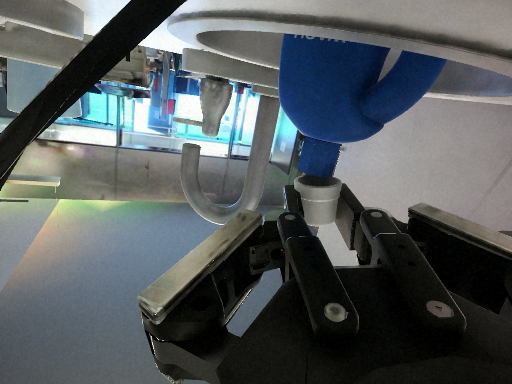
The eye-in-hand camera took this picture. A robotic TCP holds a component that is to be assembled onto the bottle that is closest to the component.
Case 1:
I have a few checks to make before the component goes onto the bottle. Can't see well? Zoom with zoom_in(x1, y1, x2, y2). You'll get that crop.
zoom_in(270, 140, 370, 240)
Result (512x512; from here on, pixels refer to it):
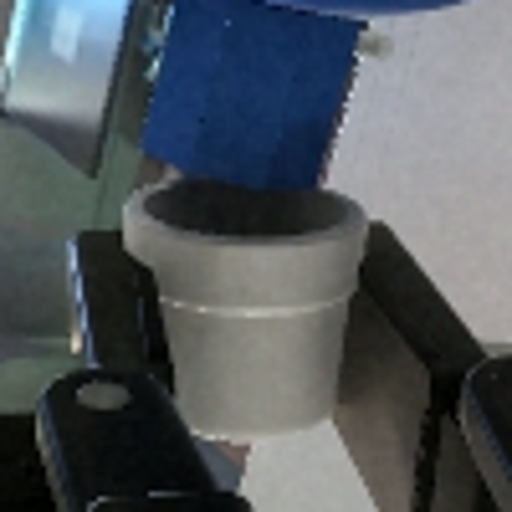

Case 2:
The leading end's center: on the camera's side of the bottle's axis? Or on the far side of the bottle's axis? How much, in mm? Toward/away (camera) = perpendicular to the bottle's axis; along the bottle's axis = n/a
Can't tell exactly from this view: probably between 5.0 mm to the camera's side and 6.0 mm to the far side. I'd look again from closer, or from another side.

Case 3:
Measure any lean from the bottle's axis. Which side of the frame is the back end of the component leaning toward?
Right

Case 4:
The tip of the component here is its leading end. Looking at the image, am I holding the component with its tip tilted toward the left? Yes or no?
Yes

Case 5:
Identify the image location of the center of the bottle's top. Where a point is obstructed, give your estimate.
[227, 160]

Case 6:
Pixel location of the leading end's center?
[244, 206]

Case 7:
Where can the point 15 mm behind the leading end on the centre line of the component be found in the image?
[237, 337]

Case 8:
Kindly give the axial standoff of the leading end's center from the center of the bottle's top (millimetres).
3.7

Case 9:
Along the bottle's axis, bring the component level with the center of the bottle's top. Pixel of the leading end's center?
[253, 173]
